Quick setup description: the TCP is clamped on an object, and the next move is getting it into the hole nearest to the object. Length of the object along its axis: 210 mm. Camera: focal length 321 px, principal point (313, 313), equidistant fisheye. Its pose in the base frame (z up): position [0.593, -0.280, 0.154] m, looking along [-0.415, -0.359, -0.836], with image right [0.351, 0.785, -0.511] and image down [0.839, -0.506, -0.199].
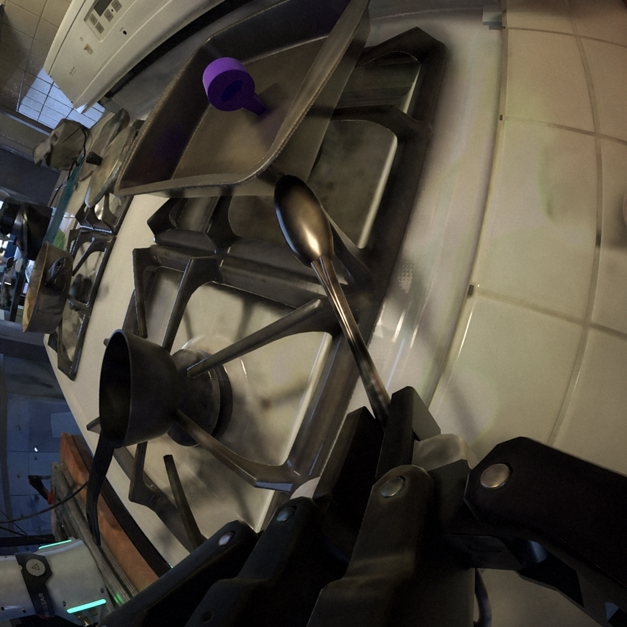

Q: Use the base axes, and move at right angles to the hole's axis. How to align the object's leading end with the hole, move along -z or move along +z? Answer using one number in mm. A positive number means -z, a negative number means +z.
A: -1
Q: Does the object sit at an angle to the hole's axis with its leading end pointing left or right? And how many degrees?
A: 0°
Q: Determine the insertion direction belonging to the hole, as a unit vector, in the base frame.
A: [-1.00, 0.00, 0.00]
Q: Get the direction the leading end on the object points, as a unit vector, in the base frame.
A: [-1.00, 0.00, -0.01]
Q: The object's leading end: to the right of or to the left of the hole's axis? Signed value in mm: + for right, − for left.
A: +3
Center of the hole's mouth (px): (231, 91)
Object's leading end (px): (281, 177)
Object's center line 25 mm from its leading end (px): (297, 210)
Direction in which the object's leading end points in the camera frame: [-0.35, -0.84, 0.42]
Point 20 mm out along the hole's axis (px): (236, 100)
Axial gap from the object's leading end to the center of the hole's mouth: 124 mm
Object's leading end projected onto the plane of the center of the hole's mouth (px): (235, 89)
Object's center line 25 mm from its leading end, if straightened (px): (297, 210)
